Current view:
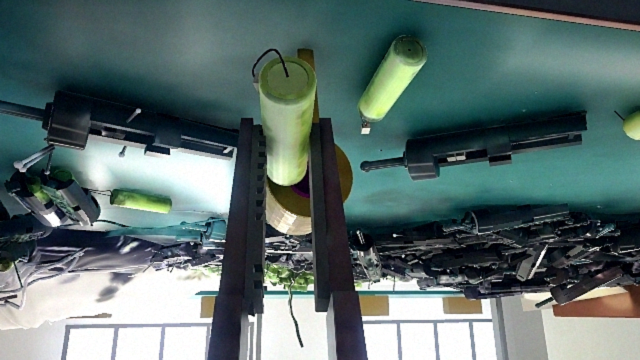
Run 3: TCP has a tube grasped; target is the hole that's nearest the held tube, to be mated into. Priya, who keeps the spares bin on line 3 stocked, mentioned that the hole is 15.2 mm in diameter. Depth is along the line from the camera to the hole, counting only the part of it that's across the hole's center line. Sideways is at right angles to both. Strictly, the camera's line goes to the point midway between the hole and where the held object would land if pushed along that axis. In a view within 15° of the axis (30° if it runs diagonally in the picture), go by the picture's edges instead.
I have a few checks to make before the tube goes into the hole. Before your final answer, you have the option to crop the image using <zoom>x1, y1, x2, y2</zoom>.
<zoom>170, 50, 340, 220</zoom>
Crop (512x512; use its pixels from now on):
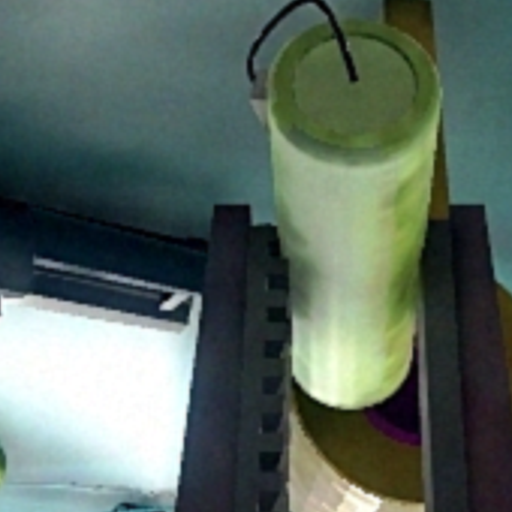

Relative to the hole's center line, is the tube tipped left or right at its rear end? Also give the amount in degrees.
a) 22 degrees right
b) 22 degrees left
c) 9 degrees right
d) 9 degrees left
d

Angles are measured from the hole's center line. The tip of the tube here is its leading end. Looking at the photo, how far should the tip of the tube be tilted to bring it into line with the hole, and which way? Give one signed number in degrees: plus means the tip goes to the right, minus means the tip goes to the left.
-9°

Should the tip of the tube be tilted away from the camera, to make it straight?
Yes

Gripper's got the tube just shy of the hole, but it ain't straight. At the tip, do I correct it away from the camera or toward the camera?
Away
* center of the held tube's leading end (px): (350,356)
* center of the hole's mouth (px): (423,374)
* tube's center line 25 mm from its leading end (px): (351,248)
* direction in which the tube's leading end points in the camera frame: [-0.08, 0.42, 0.91]
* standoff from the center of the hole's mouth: 4 mm
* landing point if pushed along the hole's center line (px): (345,368)
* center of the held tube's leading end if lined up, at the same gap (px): (429,364)
